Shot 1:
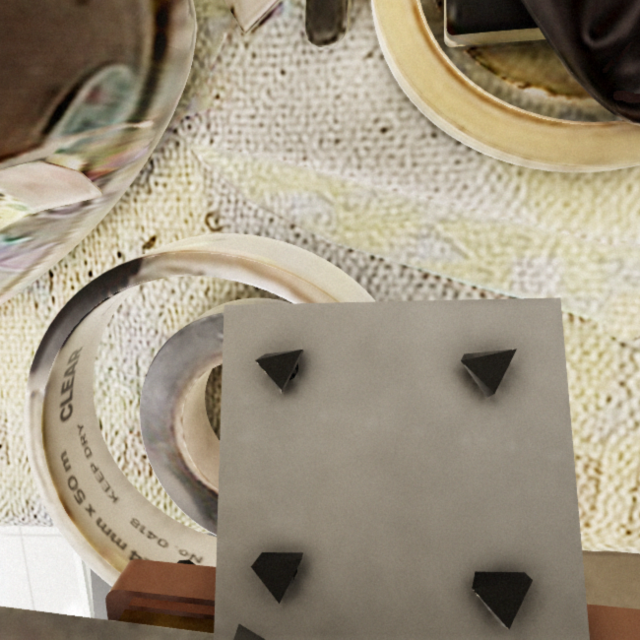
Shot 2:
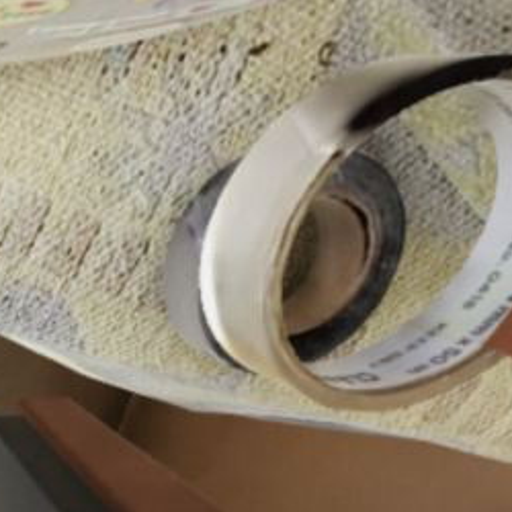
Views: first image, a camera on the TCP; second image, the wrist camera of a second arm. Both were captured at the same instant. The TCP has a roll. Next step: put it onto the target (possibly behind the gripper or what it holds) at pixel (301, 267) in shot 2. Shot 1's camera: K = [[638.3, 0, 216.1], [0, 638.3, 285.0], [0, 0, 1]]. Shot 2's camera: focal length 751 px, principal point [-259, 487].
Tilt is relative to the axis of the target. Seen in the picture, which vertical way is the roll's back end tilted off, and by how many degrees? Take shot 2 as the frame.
Down, 3°
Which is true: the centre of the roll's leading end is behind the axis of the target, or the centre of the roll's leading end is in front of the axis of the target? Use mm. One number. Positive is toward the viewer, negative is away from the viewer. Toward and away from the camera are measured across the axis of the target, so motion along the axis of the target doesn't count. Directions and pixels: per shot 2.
-1.3
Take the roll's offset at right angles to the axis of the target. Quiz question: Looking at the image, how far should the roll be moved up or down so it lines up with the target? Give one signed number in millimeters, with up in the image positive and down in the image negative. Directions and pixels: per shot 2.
-12.8 mm
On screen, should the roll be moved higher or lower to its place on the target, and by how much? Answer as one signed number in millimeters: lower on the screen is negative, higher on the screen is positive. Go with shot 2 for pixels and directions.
-12.8 mm
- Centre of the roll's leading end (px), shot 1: [232, 401]
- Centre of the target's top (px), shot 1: [248, 432]
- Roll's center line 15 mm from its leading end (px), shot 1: [218, 423]
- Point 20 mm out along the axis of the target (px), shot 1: [230, 459]
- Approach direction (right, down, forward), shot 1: [0.28, -0.13, 0.95]
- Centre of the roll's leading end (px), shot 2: [355, 230]
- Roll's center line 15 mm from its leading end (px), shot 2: [397, 239]
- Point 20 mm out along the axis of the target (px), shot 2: [352, 278]
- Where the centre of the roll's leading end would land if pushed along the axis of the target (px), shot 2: [323, 226]
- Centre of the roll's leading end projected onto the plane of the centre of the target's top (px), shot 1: [243, 388]
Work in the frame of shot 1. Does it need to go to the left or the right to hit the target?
right
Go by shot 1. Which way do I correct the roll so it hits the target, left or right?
right
